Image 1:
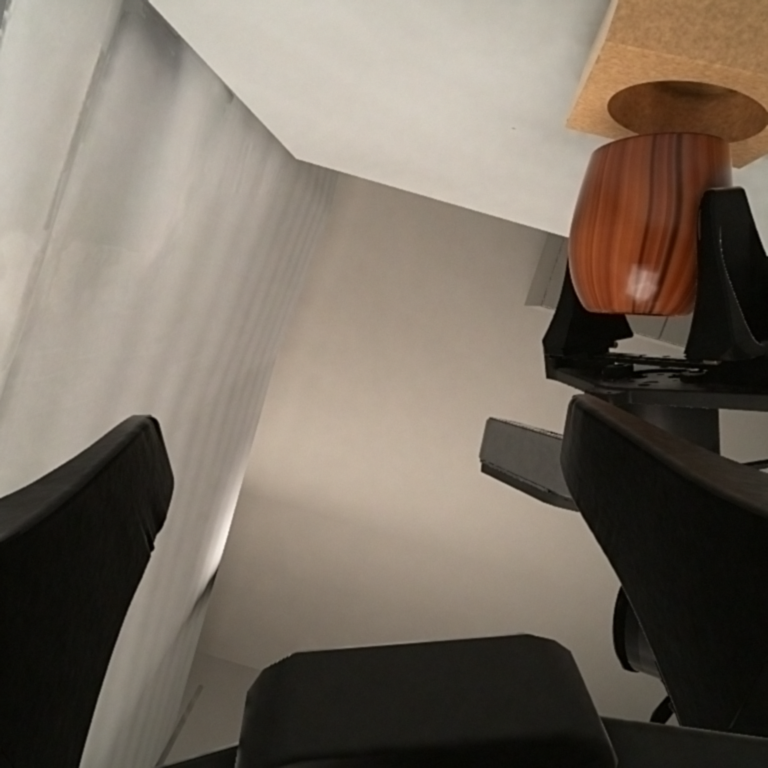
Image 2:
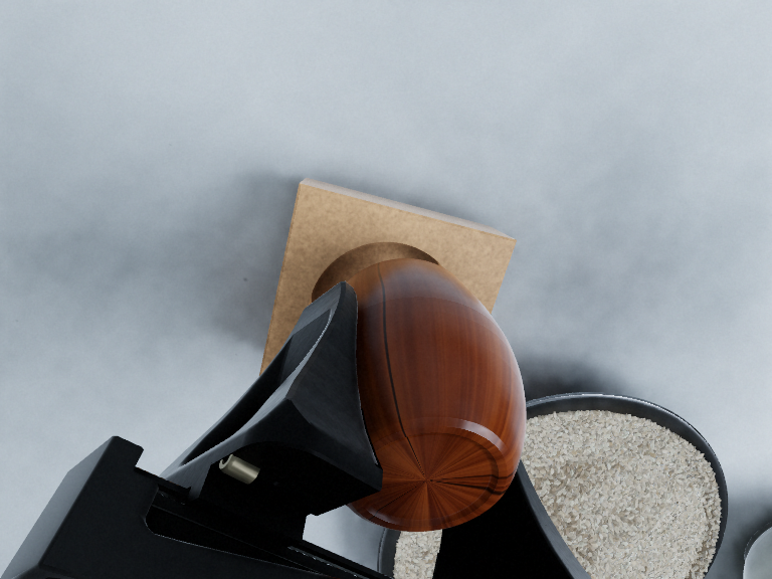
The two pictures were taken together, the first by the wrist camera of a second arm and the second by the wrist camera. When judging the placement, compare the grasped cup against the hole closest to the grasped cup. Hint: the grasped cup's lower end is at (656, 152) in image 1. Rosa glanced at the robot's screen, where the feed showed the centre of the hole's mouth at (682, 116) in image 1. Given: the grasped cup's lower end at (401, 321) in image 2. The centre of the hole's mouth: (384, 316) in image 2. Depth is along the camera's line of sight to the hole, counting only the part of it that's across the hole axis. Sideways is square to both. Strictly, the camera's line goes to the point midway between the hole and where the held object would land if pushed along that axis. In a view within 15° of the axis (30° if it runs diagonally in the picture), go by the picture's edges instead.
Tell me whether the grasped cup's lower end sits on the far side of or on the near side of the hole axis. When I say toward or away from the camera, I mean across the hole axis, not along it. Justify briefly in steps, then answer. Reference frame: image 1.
Image 1: leading end at (656, 152), hole at (682, 116)
Image 2: leading end at (401, 321), hole at (384, 316)
Let g be the gap along the axis, d the offset away from image 1's camera, and s the offset to the right in image 1
s ≈ -5.7 mm
In image 1 it looks 17.5 mm out along the axis: 0.93 g + 0.37 d = 17.5
In image 2 it looks 6.8 mm across the axis (right is positive): -0.96 d - 0.28 s = 6.8
Solving: g = 21.0 mm, d = -5.4 mm
Answer: near side

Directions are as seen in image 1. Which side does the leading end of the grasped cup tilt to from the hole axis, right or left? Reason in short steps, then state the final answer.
Leading end at (656, 152)
50 mm back along its center line: (643, 252)
If it were straight, that would be at (621, 249)
The difference has a component of 22.1 px right
At about 2.03 px/mm, that's 22.1 / 2.03 = 10.9 mm
Its back end leans asin(10.9 / 50) = 13° that way, so its leading end points left
Answer: left
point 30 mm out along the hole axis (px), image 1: (660, 176)
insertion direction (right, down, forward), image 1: [0.27, -0.94, -0.19]
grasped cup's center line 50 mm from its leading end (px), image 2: (414, 402)
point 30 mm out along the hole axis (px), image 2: (391, 341)
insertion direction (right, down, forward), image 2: [-0.10, -0.30, 0.95]
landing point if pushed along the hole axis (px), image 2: (396, 305)
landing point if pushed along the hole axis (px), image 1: (672, 110)

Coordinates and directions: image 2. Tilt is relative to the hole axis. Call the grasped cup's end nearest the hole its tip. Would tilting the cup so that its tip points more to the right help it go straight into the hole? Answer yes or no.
no
